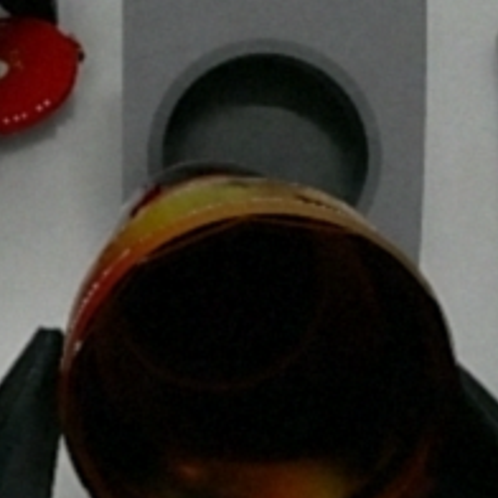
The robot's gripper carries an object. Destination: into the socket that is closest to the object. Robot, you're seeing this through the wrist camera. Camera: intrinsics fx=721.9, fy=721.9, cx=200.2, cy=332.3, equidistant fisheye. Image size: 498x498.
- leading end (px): (209, 259)
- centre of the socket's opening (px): (267, 156)
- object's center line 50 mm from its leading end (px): (221, 292)
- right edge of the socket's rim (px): (368, 159)
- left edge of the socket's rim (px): (161, 156)
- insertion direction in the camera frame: [-0.06, -0.26, 0.96]

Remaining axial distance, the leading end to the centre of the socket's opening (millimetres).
Can't tell exactly when looking along the axis: probably 0 to 10 mm. A side view would help.
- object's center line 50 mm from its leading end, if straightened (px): (223, 289)
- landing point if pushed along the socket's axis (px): (209, 258)

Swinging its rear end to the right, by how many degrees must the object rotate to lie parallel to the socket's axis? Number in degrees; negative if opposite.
0

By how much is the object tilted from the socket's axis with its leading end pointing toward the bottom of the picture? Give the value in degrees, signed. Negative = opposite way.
-1

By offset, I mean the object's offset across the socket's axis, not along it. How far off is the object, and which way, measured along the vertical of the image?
33.8 mm toward the bottom

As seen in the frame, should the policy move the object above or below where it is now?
Above
